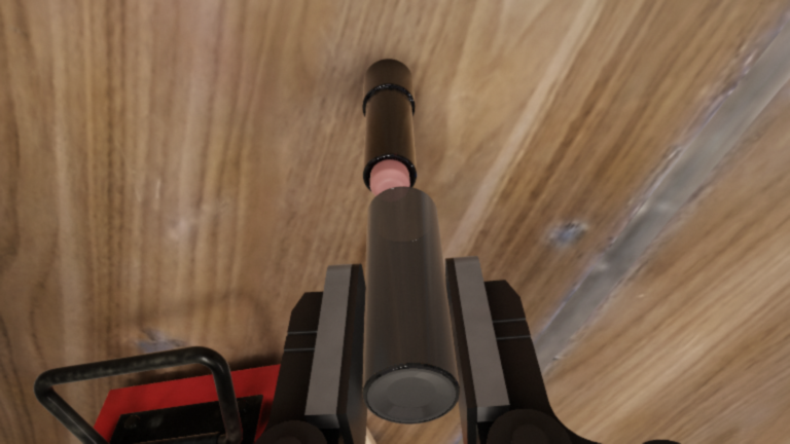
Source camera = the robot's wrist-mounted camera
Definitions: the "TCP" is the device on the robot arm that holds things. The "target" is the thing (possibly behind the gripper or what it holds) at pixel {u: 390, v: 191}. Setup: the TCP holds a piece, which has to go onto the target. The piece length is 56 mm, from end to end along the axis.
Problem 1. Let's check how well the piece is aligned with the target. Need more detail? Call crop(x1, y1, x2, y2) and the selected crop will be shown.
crop(300, 120, 530, 350)
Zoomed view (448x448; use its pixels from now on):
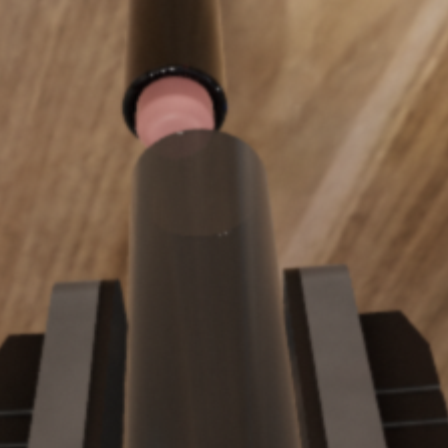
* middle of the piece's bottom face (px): (198, 185)
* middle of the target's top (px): (175, 138)
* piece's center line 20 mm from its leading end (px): (203, 283)
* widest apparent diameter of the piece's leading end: 137 px
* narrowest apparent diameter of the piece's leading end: 109 px
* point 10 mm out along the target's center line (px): (175, 181)
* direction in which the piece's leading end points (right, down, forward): [-0.02, -0.60, 0.80]
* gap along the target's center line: 13.5 mm
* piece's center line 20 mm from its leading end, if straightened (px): (202, 290)
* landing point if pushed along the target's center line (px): (196, 125)
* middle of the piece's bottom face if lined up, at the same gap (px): (176, 198)
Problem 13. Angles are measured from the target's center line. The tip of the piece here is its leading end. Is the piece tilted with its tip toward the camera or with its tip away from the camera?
It's tilted 3.5° with its tip away from the camera.
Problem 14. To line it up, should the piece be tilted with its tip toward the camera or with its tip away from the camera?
Tilt it 3.5° with its tip toward the camera.
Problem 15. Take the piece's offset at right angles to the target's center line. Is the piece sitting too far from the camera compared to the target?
No
